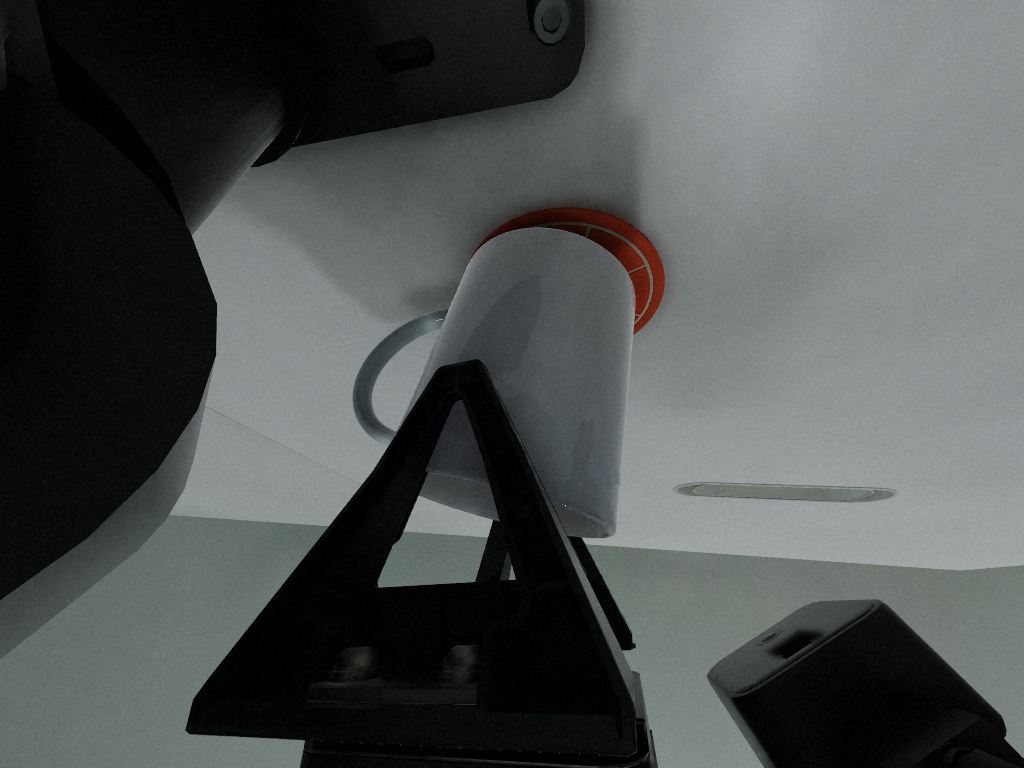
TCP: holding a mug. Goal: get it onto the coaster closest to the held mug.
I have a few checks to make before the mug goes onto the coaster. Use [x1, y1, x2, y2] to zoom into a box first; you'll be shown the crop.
[320, 50, 860, 590]
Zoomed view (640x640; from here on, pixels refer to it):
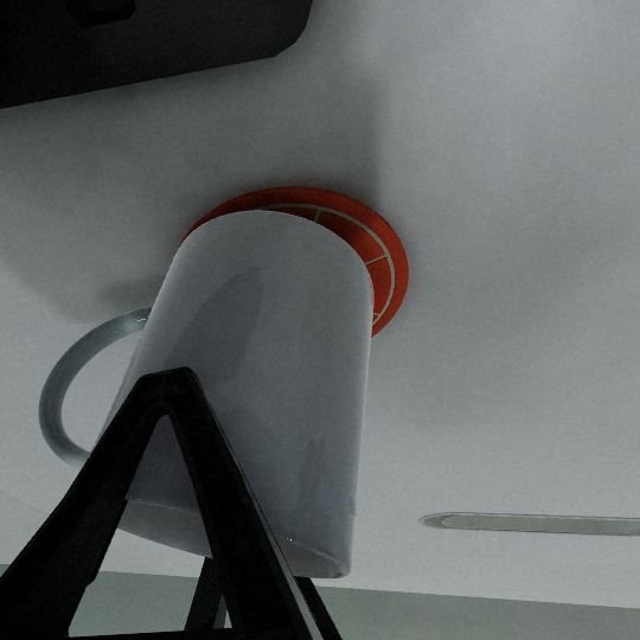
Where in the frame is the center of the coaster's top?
(284,297)
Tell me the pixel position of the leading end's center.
(269,293)
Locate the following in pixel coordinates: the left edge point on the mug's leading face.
(177,281)
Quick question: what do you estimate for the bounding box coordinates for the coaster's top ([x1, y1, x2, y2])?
[171, 191, 408, 364]
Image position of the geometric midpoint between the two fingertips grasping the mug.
(219,448)
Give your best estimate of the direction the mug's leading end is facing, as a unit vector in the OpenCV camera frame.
[0.24, -0.86, 0.45]
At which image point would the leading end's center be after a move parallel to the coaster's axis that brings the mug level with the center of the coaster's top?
(270,275)
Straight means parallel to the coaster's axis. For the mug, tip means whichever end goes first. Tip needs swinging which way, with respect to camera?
Away from the camera.
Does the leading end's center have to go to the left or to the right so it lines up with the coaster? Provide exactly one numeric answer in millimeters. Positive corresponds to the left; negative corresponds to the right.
-6.1
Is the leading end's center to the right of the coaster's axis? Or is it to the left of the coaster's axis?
Left
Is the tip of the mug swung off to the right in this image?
Yes.
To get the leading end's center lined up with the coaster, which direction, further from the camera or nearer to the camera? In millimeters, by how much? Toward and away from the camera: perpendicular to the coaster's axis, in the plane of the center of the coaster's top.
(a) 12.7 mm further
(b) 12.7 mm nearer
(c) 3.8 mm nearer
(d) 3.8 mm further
a
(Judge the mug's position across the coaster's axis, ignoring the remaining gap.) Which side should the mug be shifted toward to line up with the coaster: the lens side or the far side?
the far side
